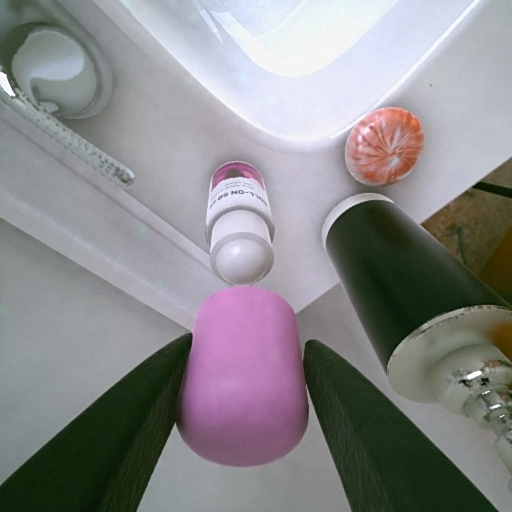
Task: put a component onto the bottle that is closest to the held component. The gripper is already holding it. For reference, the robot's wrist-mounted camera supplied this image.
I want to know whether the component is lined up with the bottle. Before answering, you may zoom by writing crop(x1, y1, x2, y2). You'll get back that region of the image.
crop(160, 230, 400, 470)
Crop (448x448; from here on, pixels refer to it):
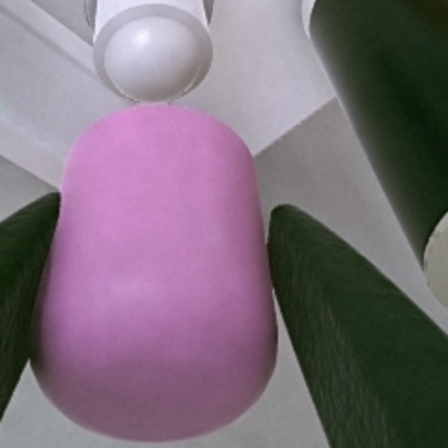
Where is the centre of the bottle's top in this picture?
(155, 82)
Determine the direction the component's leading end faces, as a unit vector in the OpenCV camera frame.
[0.00, -0.53, 0.85]
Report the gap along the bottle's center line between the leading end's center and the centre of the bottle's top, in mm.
31 mm
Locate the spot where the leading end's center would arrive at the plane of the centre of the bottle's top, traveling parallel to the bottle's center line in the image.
(154, 84)
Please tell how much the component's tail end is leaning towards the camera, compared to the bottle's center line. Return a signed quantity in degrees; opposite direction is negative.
1
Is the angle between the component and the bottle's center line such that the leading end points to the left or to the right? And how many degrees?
Right, 4°
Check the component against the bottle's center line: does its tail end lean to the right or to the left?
Left
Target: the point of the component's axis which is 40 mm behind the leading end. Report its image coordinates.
(151, 393)
